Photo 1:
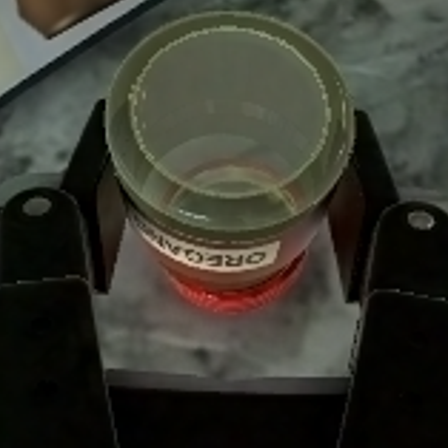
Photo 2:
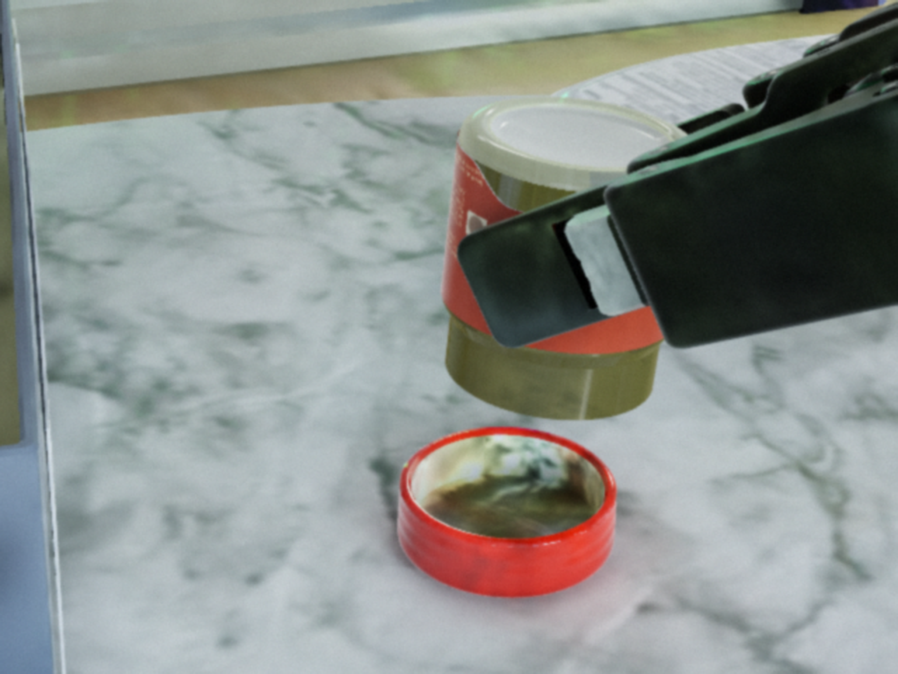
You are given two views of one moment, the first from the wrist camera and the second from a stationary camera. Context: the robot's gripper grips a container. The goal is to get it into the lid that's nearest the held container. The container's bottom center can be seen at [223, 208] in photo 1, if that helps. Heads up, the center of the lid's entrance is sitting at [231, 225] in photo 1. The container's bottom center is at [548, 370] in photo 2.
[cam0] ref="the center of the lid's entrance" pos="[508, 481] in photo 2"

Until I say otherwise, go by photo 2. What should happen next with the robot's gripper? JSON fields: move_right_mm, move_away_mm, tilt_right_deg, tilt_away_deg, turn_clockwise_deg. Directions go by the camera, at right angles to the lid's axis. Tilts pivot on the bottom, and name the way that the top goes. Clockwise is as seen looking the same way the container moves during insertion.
{"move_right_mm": -6.9, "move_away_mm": 3.7, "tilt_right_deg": -4, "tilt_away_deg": -3, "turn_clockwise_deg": 0}

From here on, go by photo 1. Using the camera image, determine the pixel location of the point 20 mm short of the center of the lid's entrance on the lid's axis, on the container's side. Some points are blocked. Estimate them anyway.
[228, 194]

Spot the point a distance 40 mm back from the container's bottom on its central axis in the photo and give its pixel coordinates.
[228, 128]

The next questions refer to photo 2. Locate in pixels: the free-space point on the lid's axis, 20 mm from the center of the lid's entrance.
[512, 395]

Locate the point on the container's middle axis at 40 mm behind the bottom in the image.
[576, 176]

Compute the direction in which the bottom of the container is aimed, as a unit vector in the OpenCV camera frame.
[-0.10, 0.90, 0.43]

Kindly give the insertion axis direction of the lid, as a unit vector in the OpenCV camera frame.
[-0.02, 0.88, 0.47]

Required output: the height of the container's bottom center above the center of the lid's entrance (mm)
28 mm

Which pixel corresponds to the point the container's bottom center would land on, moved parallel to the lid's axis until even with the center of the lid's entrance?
[541, 493]

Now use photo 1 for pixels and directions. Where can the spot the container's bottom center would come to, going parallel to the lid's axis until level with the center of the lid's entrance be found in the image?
[228, 250]
